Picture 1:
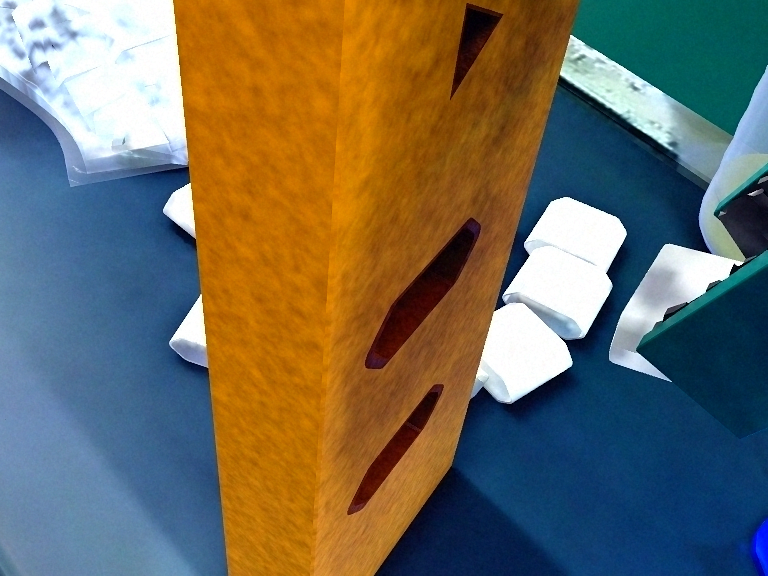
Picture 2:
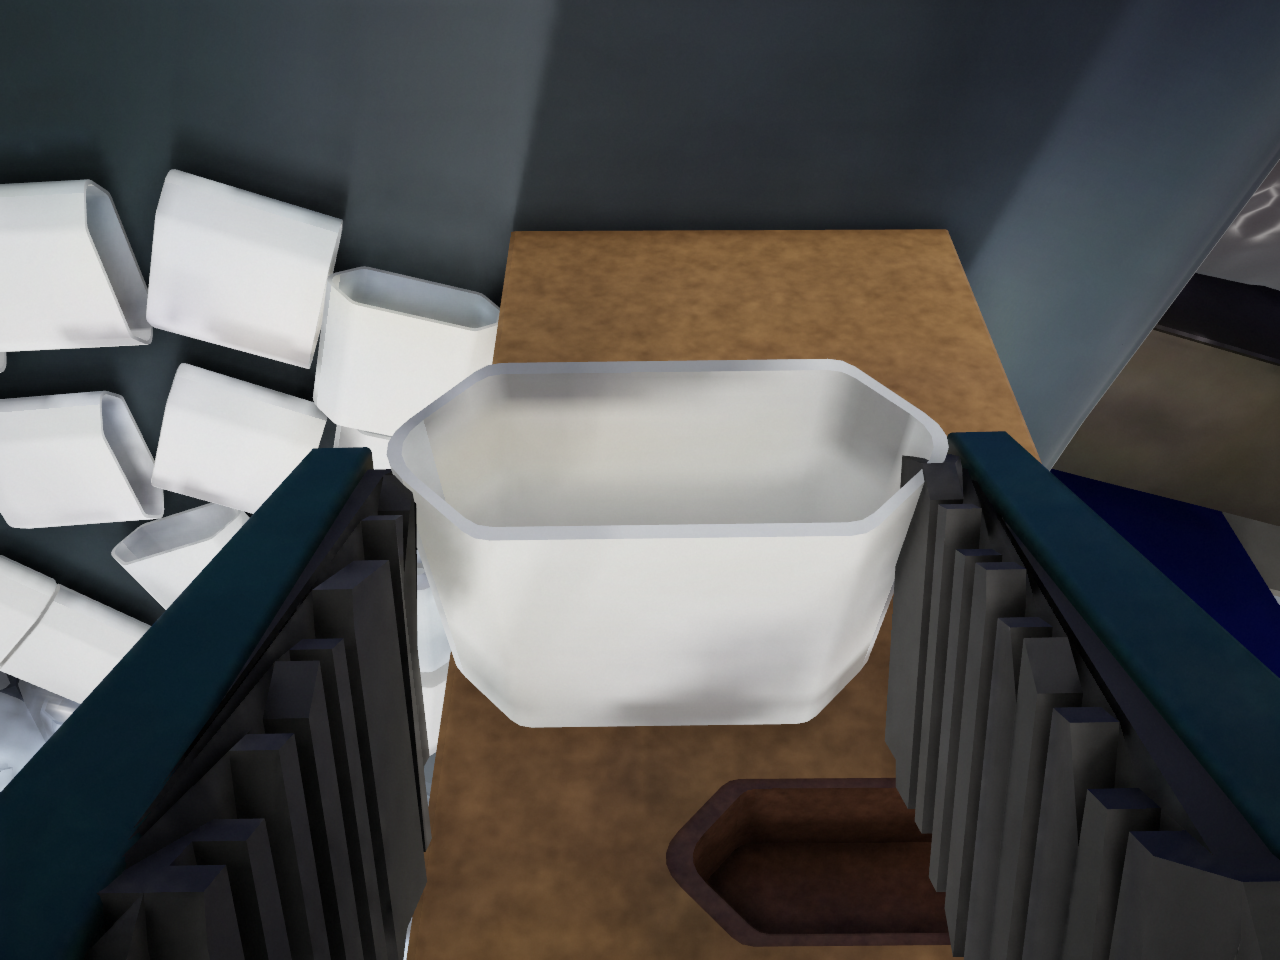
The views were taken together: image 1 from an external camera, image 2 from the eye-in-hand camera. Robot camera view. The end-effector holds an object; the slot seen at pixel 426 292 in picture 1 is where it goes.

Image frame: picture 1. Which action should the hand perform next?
Tilt the object's back end 10° toward the bottom of the picture and 10° further from the camera, pivoting on its leading end. Shift the object 18.3 mm toward the bottom of the picture and 14.8 mm nearer to the camera. Then guide it straight in.
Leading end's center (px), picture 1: (641, 301)
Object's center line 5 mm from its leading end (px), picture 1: (665, 308)
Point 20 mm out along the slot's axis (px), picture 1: (513, 338)
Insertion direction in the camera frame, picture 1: [-0.83, -0.46, 0.31]
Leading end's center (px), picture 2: (661, 653)
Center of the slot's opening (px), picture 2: (872, 856)
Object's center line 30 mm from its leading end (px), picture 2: (667, 455)
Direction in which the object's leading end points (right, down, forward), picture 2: [0.00, 0.55, 0.84]
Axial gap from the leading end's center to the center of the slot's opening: 37.0 mm
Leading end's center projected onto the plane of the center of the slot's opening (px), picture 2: (657, 873)
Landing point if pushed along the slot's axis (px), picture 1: (483, 222)

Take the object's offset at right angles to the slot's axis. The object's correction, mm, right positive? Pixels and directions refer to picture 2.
22.6 mm

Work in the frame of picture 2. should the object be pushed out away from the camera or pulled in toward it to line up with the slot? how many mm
pushed out away from the camera, 6.8 mm

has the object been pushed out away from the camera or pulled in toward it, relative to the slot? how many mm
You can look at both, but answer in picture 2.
pulled in toward the camera, 6.8 mm
